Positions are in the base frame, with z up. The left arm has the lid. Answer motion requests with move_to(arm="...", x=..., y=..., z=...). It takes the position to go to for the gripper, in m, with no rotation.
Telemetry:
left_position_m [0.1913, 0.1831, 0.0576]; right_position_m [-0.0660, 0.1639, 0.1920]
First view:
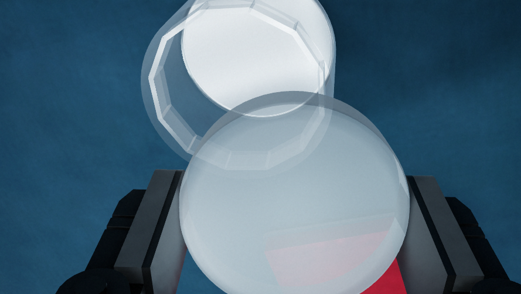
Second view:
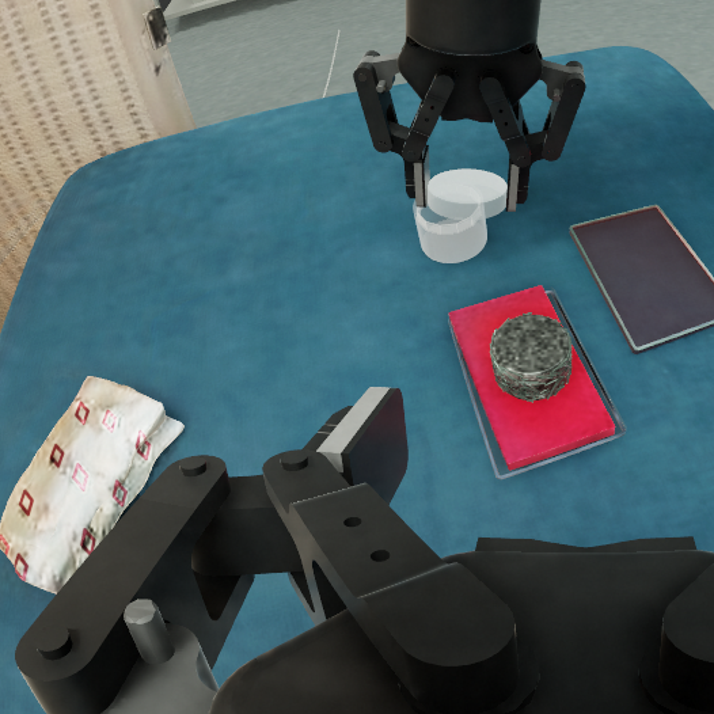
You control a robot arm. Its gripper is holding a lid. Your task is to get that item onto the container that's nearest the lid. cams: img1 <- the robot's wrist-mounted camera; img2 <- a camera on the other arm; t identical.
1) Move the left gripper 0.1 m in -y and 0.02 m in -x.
move_to(arm="left", x=0.1713, y=0.0831, z=0.0576)
